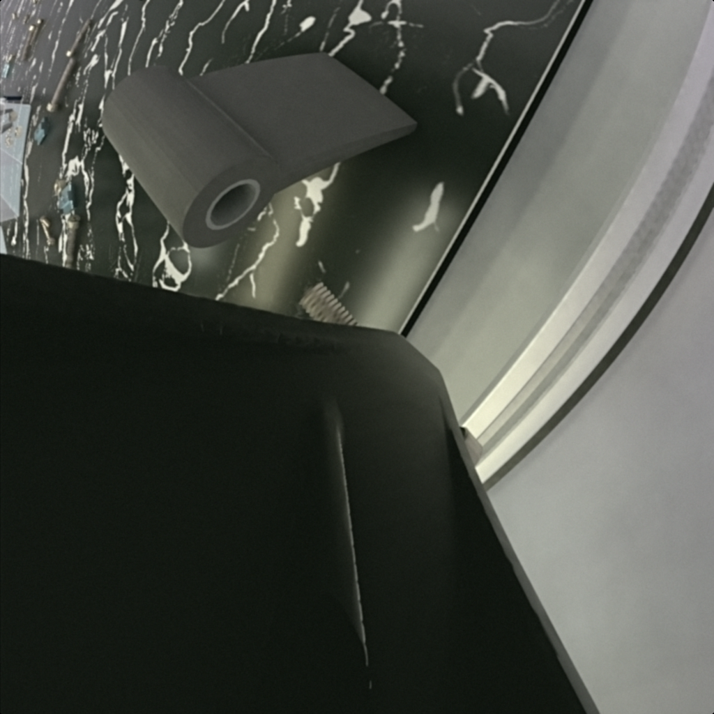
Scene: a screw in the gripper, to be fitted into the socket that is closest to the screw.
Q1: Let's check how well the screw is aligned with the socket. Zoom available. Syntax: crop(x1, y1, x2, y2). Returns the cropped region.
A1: crop(140, 140, 370, 370)
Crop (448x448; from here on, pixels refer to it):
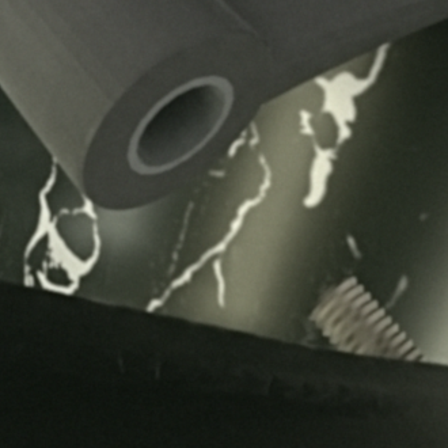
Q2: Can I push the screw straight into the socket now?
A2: Yes. It's lined up and straight, so guide it straight in.
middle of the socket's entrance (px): [181, 126]
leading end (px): [328, 294]
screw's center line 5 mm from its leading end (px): [363, 332]
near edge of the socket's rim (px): [162, 105]
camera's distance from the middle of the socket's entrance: 7.7 cm
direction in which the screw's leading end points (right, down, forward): [-0.67, -0.74, -0.05]
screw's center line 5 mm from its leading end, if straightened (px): [362, 332]
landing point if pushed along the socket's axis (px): [175, 122]
